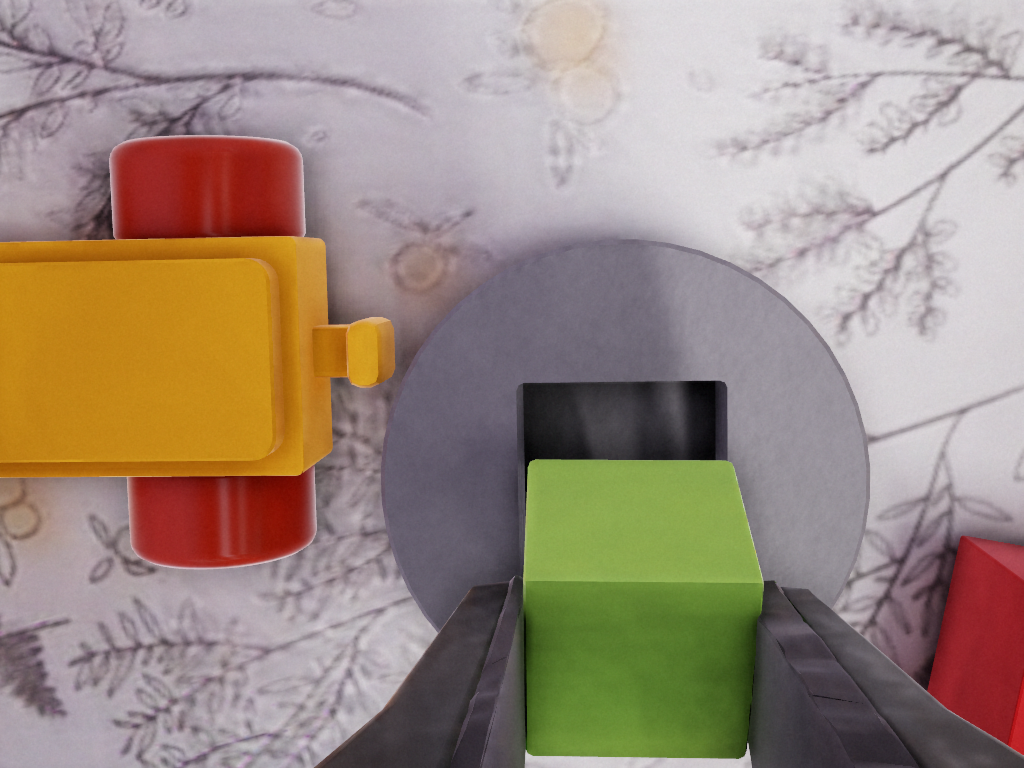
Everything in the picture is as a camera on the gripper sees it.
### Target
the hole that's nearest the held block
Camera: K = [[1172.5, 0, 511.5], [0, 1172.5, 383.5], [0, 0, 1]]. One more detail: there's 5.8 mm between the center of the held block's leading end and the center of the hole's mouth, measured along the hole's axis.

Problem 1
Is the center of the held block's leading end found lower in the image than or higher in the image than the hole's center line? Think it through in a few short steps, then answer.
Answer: Leading end at (627, 541), hole at (622, 485)
Gap along the axis ≈ 5.8 mm
Pushed straight in, it lands at (625, 530)
Its miss has a component of 45.4 px toward the bottom of the picture
Scale that way ≈ 7.48 px/mm
Offset = 45.4 / 7.48 = 6.1 mm
Answer: Lower

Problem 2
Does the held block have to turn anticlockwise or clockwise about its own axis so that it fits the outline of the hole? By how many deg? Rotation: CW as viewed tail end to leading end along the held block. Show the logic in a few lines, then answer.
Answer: Across its leading end, its midline runs from (528, 540) to (726, 542)
Matched to the hole, that would run from (528, 542) to (726, 540)
So it's rolled about 1° clockwise
Answer: Anticlockwise, 1°

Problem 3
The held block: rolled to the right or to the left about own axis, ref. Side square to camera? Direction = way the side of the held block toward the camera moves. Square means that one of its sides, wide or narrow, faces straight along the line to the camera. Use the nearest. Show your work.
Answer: Across its leading end, its midline runs from (528, 540) to (726, 542)
Square to the camera, that would run from (529, 549) to (726, 533)
So it's rolled about 6° to the right
Answer: Right

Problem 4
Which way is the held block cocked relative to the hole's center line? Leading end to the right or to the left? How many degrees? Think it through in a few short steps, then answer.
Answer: Leading end at (627, 541)
20 mm back along its center line: (636, 644)
If it were straight, that would be at (632, 584)
The difference has a component of 5.5 px to the right
At about 9.07 px/mm, that's 5.5 / 9.07 = 0.6 mm
Its tail end leans asin(0.6 / 20) = 2° that way, so its leading end points to the left
Answer: Left, 2°

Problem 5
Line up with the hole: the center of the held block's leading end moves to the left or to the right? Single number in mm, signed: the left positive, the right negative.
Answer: +0.6

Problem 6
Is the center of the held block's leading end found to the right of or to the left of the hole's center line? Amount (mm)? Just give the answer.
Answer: Right, 0.6 mm

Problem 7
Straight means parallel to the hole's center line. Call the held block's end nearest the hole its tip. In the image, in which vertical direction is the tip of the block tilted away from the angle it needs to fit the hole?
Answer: Up

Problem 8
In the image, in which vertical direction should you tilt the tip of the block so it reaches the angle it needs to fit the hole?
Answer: Down
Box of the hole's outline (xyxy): [516, 380, 727, 587]
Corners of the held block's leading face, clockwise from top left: (528, 456), (733, 457), (719, 620), (529, 619)
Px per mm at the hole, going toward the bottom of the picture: 7.5
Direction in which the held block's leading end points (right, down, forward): [0.03, -0.46, 0.89]
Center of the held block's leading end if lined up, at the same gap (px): (623, 494)
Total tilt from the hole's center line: 21°
